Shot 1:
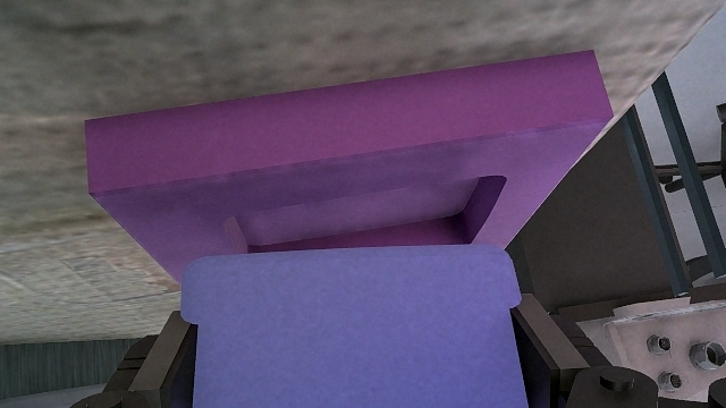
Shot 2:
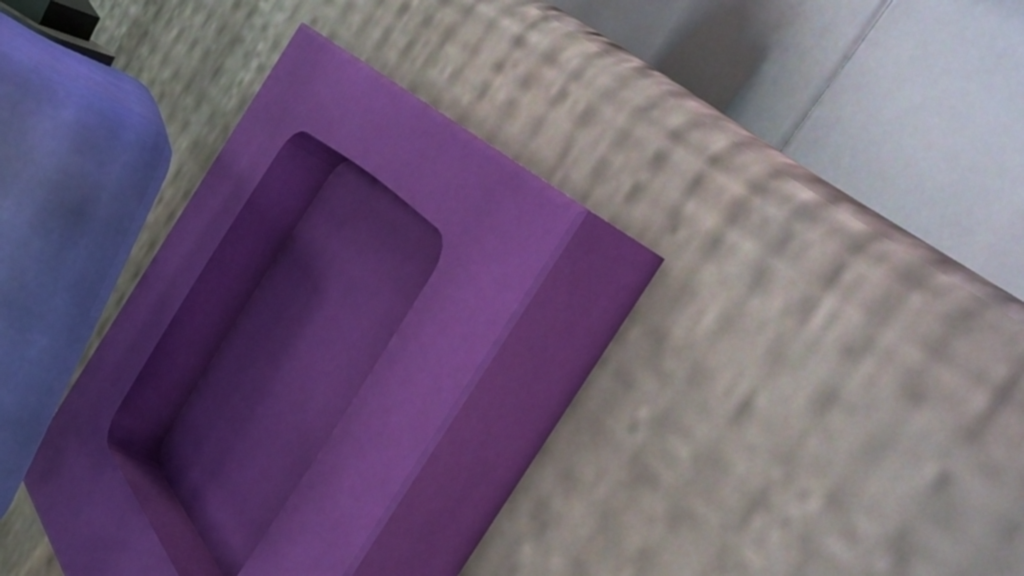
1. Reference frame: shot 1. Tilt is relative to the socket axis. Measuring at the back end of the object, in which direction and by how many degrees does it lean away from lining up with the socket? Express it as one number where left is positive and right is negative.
+6°

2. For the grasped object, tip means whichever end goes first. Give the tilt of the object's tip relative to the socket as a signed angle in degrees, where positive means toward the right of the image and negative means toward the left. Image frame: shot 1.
+6°

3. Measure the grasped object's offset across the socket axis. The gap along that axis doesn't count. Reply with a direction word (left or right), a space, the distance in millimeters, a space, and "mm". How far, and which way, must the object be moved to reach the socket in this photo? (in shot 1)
right 7.4 mm

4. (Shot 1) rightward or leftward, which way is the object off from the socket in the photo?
leftward

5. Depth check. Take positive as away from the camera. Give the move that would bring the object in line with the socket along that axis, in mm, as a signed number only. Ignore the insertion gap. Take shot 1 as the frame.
+20.4

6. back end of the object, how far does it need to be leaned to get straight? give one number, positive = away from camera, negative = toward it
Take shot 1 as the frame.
+14°
